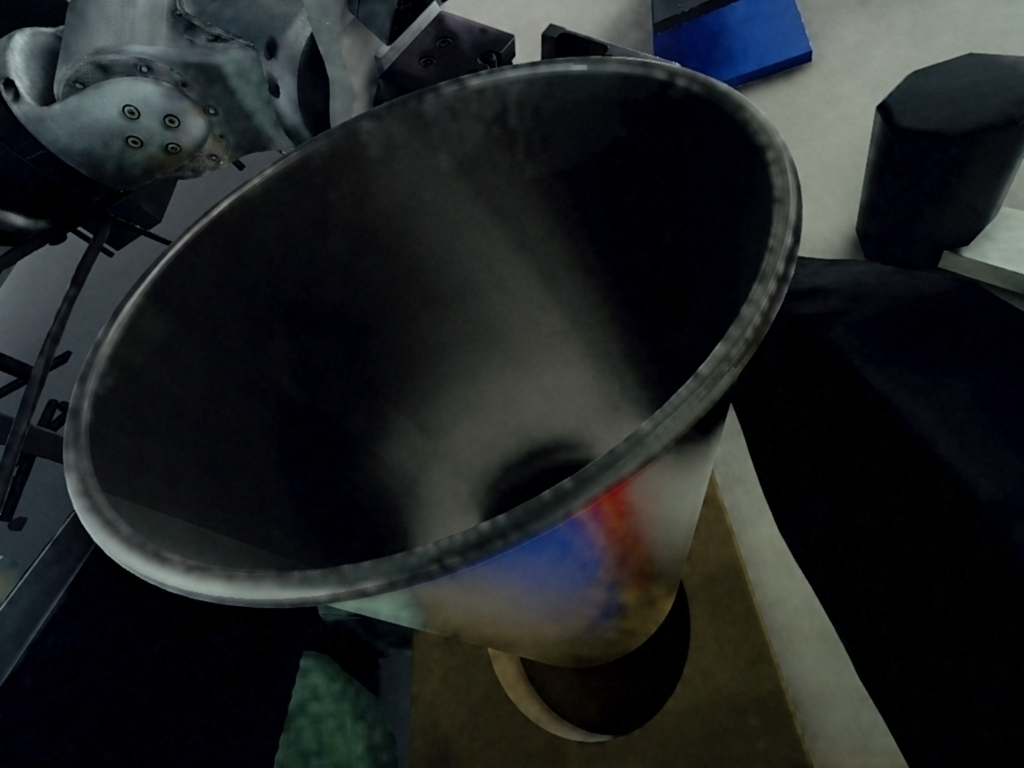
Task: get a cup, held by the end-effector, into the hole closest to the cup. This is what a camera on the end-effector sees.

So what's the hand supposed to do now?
Tilt the cup's tail end 9.4 degrees toward the bottom of the picture and 4.7 degrees to the far side, pivoting on its leading end. Shift the cup 11.1 mm toward the bottom of the picture. Then push it straight in.
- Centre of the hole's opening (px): [578, 610]
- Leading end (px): [572, 549]
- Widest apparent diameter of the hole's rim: 235 px
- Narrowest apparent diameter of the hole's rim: 203 px
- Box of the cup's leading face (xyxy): [474, 457, 682, 668]
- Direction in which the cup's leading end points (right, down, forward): [0.28, 0.60, 0.75]
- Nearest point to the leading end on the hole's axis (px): [547, 598]
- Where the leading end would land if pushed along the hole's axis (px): [599, 568]
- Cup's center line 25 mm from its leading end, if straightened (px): [525, 517]
